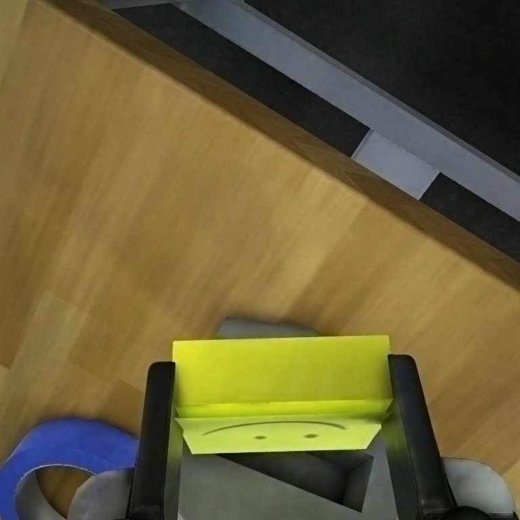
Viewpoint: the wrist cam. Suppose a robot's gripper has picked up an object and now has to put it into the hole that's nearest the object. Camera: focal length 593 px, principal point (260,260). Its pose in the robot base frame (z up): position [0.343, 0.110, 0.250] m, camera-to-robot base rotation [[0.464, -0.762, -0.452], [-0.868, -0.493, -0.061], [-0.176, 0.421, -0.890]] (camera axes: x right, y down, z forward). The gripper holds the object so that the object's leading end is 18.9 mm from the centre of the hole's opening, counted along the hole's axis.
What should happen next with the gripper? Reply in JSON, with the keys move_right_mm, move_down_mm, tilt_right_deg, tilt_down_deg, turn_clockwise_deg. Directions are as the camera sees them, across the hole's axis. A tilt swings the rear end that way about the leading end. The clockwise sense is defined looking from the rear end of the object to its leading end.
{"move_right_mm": 8.5, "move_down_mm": 4.4, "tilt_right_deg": 11, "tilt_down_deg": 0, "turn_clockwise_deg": 21}
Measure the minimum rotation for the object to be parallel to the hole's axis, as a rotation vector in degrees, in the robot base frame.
[5, 4, -9]
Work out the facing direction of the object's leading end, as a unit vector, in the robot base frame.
[-0.77, -0.31, -0.56]
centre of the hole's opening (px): (291,453)
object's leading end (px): (278,424)
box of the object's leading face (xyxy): [192, 396, 366, 454]
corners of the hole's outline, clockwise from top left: (225,397), (374,456), (361,513), (204,450)
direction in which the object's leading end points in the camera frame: [0.01, 0.50, 0.86]
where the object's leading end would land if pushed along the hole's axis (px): (266,438)
